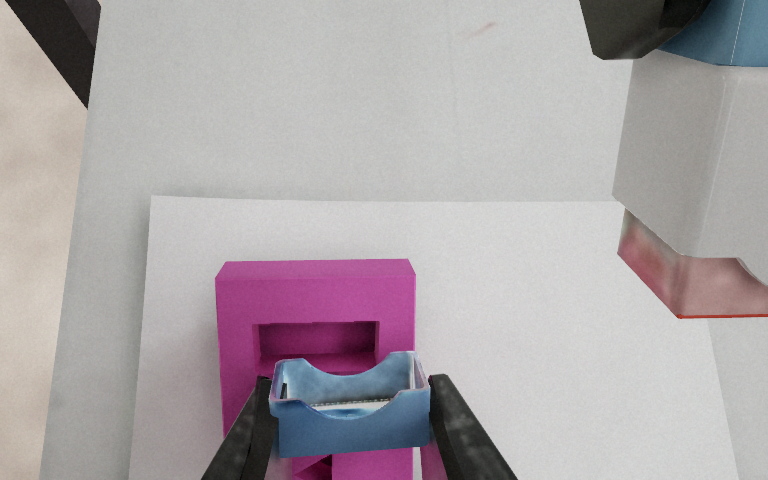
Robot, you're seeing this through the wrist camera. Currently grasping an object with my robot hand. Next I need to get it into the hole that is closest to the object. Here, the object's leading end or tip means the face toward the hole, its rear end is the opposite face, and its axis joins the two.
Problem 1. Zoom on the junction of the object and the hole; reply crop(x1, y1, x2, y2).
crop(200, 120, 560, 480)
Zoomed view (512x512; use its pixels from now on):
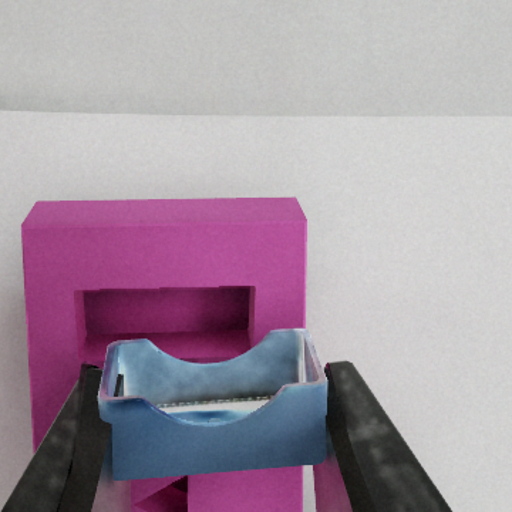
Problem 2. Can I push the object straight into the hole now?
No. Roll the object 2.4° clockwise, as seen from its rear end. Move the object 5.7 mm to the left and 0.8 mm further from the camera. Then guide it straight in.
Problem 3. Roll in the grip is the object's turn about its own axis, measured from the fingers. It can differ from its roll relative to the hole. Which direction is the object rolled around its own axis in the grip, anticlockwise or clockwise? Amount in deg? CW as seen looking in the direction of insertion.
anticlockwise, 1.3°
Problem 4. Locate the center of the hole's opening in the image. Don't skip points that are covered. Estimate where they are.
x=165, y=323
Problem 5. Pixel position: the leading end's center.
x=211, y=370
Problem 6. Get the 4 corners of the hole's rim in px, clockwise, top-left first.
x=73, y=290, x=255, y=285, x=255, y=355, x=76, y=361
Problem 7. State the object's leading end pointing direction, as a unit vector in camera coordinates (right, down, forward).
[-0.09, -0.21, 0.97]
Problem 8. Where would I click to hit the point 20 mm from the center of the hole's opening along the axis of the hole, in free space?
x=162, y=389
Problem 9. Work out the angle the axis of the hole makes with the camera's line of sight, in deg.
21.9°
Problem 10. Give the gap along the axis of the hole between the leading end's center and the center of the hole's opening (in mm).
16.9 mm
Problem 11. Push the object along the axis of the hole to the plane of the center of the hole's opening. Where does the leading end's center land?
x=207, y=317
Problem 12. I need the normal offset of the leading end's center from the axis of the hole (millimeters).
5.7 mm
